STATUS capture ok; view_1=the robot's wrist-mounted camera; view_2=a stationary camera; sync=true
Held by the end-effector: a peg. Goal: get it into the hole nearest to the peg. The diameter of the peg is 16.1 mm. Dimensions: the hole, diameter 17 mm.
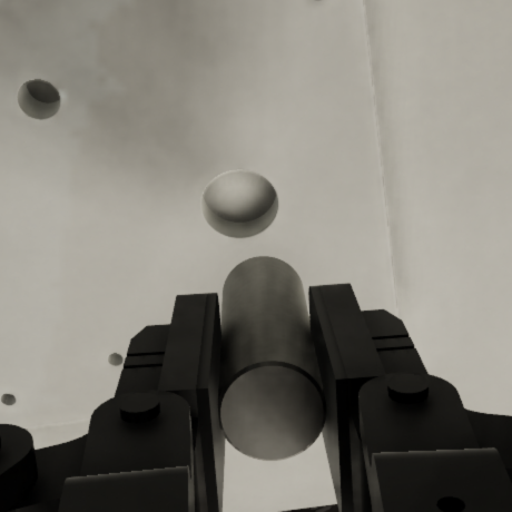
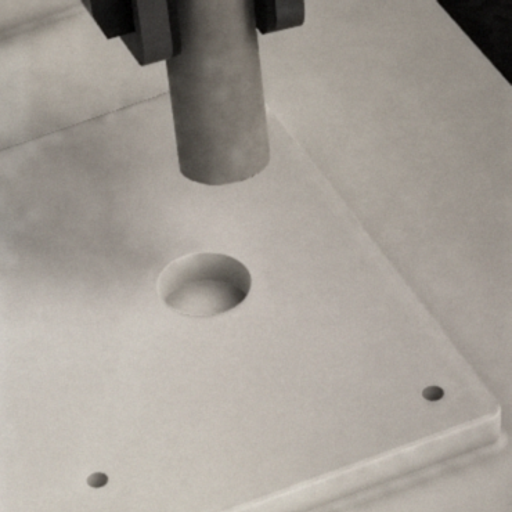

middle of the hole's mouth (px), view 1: [239, 204]
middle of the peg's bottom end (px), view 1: [263, 294]
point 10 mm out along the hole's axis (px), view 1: [239, 226]
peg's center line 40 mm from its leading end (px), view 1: [269, 384]
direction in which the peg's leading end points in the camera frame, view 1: [-0.01, -0.25, 0.97]
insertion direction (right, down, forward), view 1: [-0.01, -0.46, 0.89]
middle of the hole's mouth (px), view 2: [203, 283]
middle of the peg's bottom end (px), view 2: [225, 164]
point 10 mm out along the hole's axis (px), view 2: [201, 243]
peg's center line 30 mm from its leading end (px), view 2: [206, 10]
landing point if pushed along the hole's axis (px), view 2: [232, 290]
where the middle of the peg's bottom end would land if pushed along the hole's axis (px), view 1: [259, 219]
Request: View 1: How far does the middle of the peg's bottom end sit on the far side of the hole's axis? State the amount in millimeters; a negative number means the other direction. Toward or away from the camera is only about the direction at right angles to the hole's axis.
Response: 4
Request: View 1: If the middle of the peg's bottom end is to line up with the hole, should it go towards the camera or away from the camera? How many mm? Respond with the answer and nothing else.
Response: towards, 4 mm
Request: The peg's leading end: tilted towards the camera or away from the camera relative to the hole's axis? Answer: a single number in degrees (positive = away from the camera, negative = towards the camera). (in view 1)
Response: 13
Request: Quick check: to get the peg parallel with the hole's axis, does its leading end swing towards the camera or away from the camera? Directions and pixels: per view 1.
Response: towards
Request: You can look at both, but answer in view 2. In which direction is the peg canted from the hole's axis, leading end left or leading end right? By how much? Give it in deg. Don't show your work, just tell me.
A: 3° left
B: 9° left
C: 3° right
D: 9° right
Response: C
